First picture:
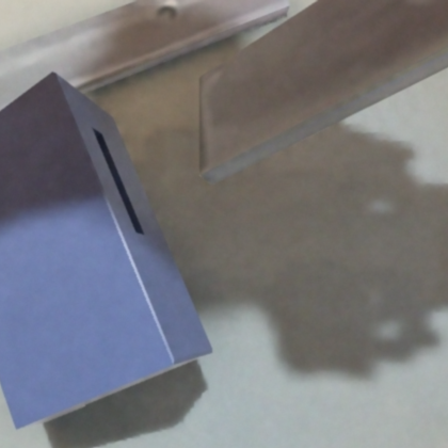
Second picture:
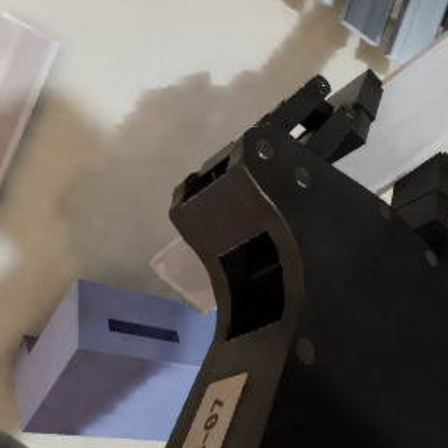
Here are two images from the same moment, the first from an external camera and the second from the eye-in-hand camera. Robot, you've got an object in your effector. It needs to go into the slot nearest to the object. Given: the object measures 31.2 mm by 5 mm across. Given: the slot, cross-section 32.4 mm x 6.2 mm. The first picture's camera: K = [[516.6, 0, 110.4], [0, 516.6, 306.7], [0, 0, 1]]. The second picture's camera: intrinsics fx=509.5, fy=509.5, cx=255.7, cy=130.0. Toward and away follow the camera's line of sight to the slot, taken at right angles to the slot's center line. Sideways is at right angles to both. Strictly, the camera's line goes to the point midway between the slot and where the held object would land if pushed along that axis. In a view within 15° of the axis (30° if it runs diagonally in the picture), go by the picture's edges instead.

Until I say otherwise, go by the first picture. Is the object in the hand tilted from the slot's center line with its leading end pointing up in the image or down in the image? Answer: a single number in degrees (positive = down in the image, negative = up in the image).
-1.3
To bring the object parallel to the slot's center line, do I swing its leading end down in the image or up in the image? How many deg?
Down, 1.3°
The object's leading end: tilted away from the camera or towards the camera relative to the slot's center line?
Away
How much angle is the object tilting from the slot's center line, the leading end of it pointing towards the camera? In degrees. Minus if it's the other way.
-16.8
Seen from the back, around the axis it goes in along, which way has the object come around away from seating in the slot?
Clockwise
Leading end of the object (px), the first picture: (202, 131)
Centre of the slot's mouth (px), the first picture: (118, 181)
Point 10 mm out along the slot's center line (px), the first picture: (149, 162)
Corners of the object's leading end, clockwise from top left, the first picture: (194, 81), (205, 92), (210, 185), (199, 175)
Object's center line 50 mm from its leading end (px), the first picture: (421, 7)
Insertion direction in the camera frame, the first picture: [-0.82, 0.40, 0.39]
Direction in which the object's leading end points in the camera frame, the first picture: [-0.73, 0.26, 0.63]
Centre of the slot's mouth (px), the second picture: (144, 331)
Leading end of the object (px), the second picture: (176, 288)
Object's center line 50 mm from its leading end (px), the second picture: (264, 225)
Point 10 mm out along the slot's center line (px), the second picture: (156, 314)
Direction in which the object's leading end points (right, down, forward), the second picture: [-0.70, 0.58, 0.41]
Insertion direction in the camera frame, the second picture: [-0.54, 0.79, 0.28]
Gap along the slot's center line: 25.6 mm
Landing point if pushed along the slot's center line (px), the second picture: (145, 331)
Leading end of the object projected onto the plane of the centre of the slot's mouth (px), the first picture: (118, 182)
